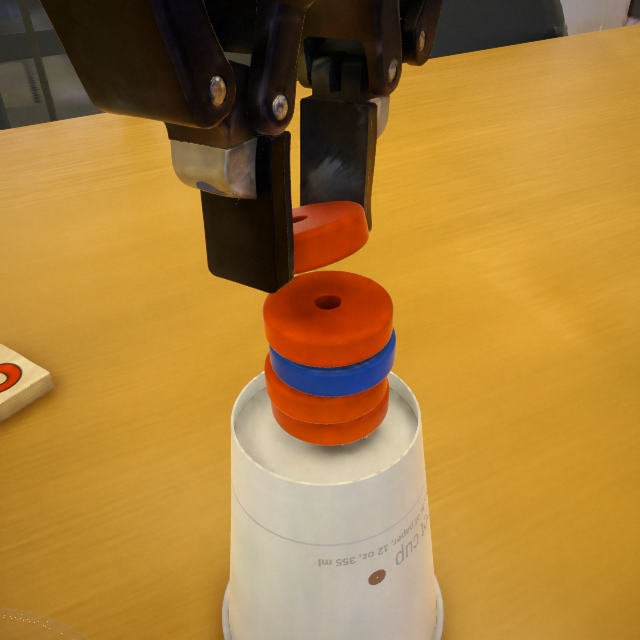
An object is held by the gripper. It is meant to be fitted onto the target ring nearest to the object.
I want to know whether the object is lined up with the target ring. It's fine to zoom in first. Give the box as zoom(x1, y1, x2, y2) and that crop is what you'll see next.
zoom(140, 120, 470, 450)
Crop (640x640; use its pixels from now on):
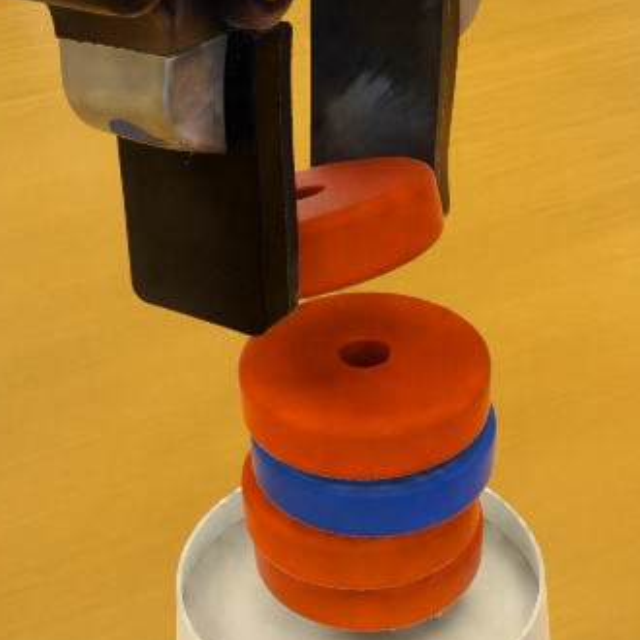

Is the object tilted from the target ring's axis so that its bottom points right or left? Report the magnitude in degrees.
12° right

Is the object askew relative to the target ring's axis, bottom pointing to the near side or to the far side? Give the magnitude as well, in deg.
15° to the near side

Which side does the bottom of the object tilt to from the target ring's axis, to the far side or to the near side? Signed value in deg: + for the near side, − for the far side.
15
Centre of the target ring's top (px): (363, 351)
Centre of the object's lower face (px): (315, 262)
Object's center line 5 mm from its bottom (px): (307, 228)
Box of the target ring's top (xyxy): [237, 288, 488, 426]
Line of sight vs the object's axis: 76°
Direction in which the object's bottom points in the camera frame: [0.23, 0.91, 0.35]
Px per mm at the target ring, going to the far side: 3.8
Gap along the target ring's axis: 15.4 mm
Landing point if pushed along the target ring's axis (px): (320, 353)
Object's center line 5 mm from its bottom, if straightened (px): (314, 230)
